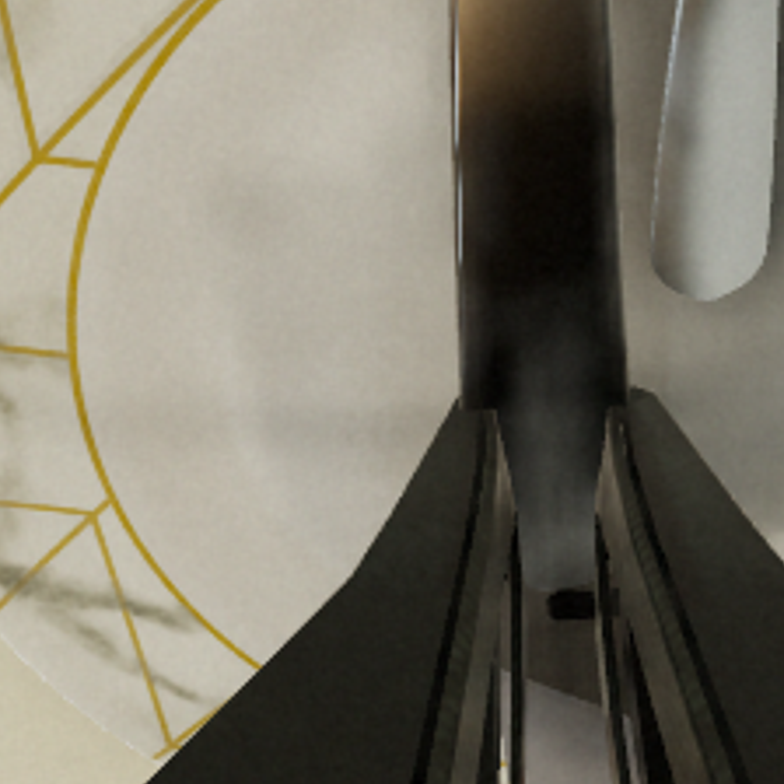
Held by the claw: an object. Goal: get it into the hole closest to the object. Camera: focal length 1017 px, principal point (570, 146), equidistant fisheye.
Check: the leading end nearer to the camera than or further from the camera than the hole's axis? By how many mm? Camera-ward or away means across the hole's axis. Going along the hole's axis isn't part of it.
3.5 mm nearer
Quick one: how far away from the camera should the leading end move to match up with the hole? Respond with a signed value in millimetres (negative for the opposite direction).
+3.5
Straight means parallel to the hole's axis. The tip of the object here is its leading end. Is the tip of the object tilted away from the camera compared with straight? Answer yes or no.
yes
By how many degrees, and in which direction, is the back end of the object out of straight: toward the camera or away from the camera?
3°, toward the camera
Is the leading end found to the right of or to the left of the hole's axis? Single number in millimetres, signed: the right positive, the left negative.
-8.0
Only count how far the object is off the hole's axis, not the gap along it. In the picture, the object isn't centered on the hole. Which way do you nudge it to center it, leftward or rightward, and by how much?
Rightward, 8.0 mm
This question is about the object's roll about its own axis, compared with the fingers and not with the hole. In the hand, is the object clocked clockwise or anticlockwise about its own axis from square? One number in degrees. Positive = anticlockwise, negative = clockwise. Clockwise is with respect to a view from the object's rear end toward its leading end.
-1
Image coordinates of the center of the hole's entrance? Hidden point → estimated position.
(626, 601)
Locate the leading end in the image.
(554, 580)
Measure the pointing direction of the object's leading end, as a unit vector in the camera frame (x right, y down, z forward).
[0.03, 0.91, 0.42]
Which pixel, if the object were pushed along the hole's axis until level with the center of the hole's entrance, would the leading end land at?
(557, 626)
